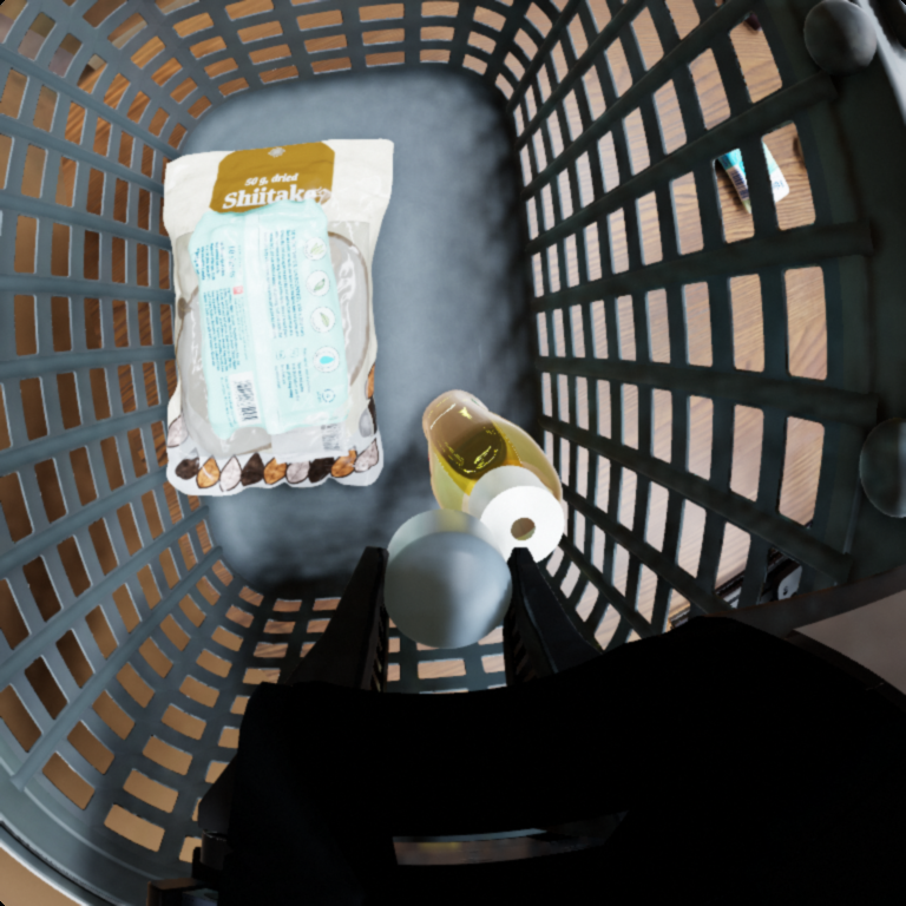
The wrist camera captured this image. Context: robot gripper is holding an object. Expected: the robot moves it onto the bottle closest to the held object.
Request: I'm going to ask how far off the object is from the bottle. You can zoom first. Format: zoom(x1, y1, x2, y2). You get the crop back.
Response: zoom(280, 350, 660, 730)
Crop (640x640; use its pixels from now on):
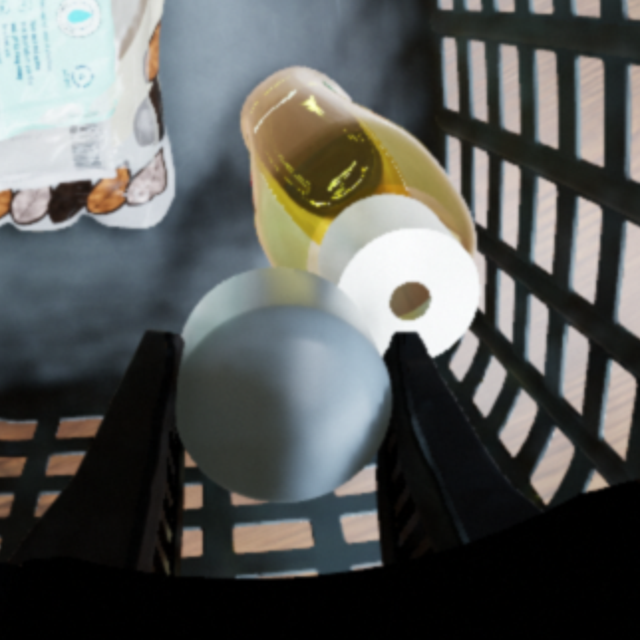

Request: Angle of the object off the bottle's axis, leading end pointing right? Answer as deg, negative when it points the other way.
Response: -1

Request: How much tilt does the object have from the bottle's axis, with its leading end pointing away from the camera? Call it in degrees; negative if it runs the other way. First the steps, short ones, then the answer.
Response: If it were straight, the object would be seen about 28° from end-on
It's seen about 23° from end-on
Its rear end leans 28 - 23 = 5° closer to the camera, so its leading end points farther from the camera
Answer: 5

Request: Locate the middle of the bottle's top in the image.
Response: (409, 301)

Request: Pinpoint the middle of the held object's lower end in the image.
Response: (275, 359)

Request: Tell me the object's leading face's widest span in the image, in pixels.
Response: 193 px

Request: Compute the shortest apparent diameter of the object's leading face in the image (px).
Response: 176 px

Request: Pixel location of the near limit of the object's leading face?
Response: (241, 272)

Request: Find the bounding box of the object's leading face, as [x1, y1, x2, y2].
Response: [179, 267, 371, 443]

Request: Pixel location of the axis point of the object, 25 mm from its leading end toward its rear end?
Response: (286, 425)

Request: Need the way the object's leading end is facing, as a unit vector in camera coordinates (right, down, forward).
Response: [-0.08, -0.14, 0.99]

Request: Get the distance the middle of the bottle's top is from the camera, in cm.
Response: 13.8 cm

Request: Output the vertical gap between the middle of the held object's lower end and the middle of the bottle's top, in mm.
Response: 7.0 mm

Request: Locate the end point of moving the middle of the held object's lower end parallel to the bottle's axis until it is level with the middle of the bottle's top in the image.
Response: (273, 341)
